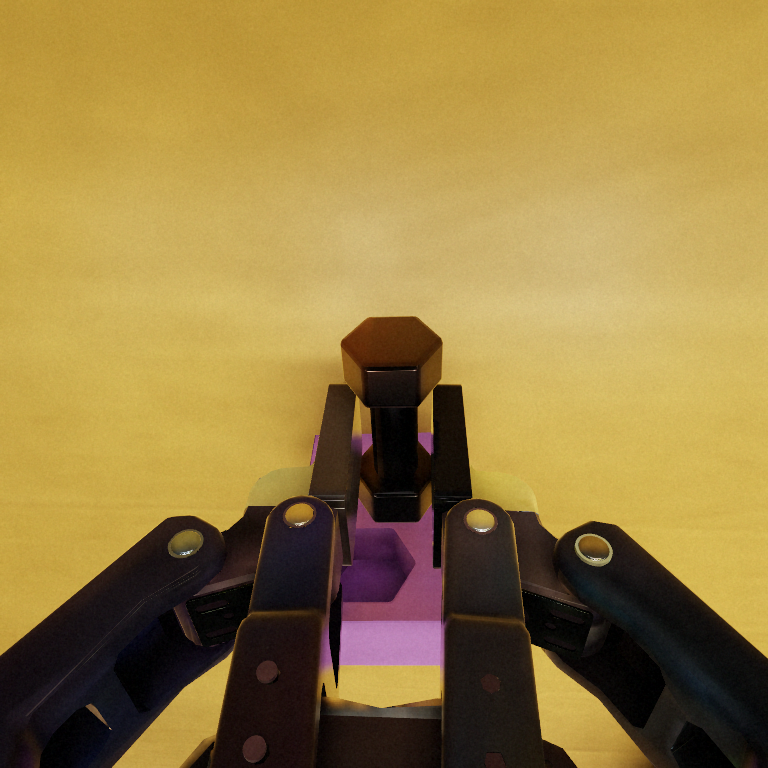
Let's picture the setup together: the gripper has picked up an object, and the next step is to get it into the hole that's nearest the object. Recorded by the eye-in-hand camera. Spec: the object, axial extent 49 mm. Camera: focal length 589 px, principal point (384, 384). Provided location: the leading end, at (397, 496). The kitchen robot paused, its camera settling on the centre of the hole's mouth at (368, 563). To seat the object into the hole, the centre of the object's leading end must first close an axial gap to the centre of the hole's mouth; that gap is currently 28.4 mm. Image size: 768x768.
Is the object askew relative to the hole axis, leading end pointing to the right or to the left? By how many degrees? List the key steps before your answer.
Leading end at (397, 496)
30 mm back along its center line: (393, 408)
If it were straight, that would be at (391, 409)
The difference has a component of 2.4 px to the right
At about 4.4 px/mm, that's 2.4 / 4.4 = 0.5 mm
Its back end leans asin(0.5 / 30) = 1° that way, so its leading end points to the left
Final answer: left, 1 degree

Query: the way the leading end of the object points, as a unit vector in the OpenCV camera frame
[0.04, 0.78, 0.62]

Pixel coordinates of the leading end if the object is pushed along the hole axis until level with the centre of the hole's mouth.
(401, 561)
